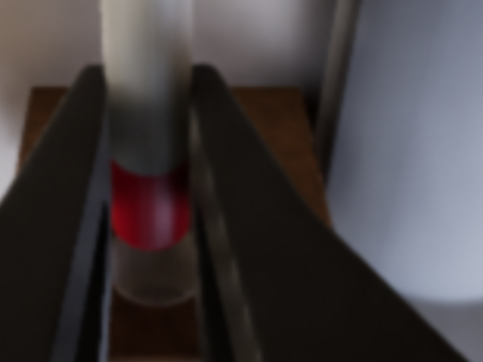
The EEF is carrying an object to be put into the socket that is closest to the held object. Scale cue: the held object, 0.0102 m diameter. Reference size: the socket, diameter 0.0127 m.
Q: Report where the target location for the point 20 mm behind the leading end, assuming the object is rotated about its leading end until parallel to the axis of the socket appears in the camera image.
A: (149, 111)
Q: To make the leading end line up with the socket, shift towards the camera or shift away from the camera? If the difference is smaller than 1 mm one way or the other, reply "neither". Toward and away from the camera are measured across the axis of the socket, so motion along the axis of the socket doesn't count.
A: Towards
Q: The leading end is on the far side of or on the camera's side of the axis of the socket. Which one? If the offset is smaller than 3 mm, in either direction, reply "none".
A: none
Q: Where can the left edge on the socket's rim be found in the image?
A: (109, 260)
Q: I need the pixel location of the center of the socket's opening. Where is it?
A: (156, 260)
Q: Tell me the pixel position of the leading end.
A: (151, 226)
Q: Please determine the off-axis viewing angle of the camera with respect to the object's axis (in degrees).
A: 41
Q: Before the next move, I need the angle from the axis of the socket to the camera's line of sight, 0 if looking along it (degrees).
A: 39
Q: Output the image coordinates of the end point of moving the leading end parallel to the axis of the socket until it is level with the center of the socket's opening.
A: (151, 251)
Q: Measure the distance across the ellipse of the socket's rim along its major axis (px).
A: 95
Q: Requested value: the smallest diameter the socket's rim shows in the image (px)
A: 79
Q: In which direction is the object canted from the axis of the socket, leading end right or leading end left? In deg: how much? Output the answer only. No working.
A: 0 deg
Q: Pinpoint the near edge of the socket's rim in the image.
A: (157, 302)
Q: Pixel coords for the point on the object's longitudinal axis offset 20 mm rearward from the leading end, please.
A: (149, 112)
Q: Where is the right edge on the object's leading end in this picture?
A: (188, 226)
